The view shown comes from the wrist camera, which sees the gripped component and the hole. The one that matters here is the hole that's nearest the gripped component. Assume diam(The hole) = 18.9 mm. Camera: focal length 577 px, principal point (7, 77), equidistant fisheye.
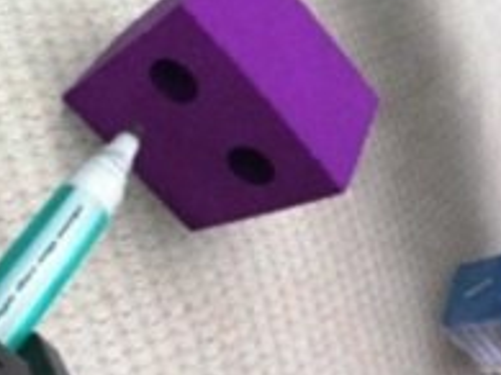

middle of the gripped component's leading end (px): (138, 126)
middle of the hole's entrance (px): (173, 81)
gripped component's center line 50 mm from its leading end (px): (53, 244)
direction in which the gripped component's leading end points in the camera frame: [0.56, -0.53, 0.64]
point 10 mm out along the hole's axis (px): (158, 100)
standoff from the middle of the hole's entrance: 26.2 mm
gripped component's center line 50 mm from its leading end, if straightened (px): (37, 250)
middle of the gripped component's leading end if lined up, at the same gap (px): (133, 133)
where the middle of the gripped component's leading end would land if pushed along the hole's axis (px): (179, 73)
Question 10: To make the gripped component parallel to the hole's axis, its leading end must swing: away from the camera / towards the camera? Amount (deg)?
towards, 10°
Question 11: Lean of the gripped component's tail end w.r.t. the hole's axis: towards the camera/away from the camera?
towards
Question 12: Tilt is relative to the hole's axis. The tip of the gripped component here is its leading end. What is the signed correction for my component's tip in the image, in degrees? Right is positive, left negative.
2°
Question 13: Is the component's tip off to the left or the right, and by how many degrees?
The left, 2°
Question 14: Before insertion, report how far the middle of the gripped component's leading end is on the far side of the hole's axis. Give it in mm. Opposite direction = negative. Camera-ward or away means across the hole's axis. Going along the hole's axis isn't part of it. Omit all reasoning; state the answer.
-5.0
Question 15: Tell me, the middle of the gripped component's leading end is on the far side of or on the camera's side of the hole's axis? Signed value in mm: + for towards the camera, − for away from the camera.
5.0
